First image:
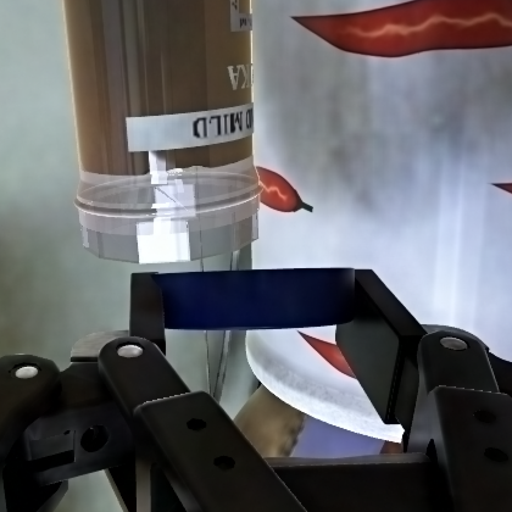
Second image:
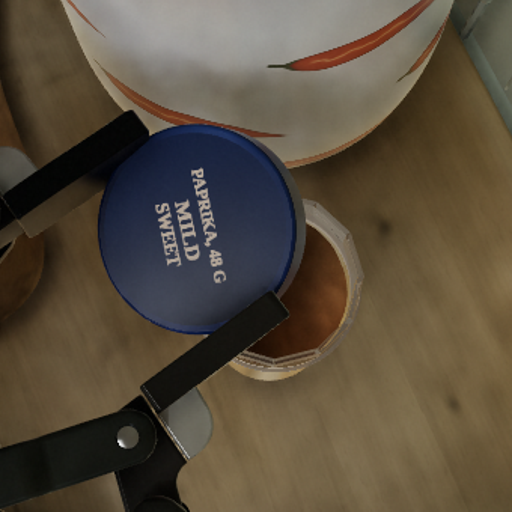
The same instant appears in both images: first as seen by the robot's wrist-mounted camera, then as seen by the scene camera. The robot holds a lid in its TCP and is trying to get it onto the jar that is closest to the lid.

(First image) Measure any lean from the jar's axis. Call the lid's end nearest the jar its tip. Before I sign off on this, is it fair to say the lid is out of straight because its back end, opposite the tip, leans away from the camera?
No
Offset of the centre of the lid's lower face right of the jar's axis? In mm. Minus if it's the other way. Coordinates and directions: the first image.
19
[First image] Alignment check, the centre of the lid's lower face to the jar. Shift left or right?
Left
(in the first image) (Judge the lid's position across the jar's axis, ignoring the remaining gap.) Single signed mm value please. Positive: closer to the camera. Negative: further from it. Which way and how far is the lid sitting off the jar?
5
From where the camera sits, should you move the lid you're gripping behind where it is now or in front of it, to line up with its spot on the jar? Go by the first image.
Behind
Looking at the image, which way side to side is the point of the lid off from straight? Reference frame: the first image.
Right
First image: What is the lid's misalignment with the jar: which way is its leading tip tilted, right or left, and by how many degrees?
Right, 1.6 degrees
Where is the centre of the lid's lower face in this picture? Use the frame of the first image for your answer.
(249, 271)
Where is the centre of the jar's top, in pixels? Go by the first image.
(171, 236)
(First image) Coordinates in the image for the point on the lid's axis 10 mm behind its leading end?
(250, 311)
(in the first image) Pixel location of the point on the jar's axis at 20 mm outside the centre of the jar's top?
(176, 310)
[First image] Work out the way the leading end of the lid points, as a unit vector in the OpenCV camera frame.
[-0.03, -1.00, 0.00]
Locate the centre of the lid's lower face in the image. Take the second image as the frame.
(206, 228)
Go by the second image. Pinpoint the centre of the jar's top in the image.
(274, 275)
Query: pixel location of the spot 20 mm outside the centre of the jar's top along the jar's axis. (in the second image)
(274, 260)
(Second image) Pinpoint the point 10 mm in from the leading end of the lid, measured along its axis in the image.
(194, 228)
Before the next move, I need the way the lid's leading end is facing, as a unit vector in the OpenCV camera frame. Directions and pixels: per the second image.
[0.36, -0.02, 0.93]
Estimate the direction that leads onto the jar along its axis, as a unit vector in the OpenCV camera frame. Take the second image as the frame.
[0.15, 0.23, 0.96]
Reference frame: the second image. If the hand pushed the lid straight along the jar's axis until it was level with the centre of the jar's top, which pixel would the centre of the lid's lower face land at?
(208, 235)
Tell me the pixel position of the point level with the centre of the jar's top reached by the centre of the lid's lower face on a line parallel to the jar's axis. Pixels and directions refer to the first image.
(248, 237)
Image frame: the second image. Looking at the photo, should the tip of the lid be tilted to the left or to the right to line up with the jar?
To the left.
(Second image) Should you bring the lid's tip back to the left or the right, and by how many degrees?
The left, 13.1°
